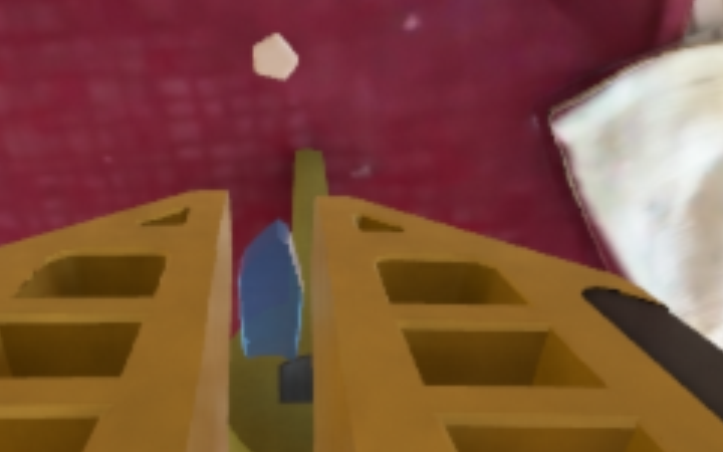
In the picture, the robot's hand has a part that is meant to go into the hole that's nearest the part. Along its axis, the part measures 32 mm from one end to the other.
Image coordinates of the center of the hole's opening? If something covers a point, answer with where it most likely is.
(325, 377)

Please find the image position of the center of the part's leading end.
(271, 349)

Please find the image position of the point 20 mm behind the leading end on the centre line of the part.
(271, 282)

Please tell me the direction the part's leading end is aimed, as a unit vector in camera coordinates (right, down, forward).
[-0.01, 0.70, 0.71]

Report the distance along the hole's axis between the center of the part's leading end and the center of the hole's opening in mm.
5.5 mm

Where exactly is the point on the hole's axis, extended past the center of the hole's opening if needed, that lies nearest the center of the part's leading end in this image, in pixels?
(326, 352)

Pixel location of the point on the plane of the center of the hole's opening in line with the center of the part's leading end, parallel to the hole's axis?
(271, 374)

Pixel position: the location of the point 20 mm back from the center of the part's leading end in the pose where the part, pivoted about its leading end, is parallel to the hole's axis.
(271, 246)

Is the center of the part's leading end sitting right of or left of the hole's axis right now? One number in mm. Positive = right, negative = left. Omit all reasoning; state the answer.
-8.4

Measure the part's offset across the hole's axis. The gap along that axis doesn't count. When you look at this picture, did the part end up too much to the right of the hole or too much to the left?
left

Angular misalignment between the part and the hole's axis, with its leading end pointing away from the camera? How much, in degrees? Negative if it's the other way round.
18

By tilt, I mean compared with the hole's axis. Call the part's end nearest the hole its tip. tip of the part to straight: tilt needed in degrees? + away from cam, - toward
-18°
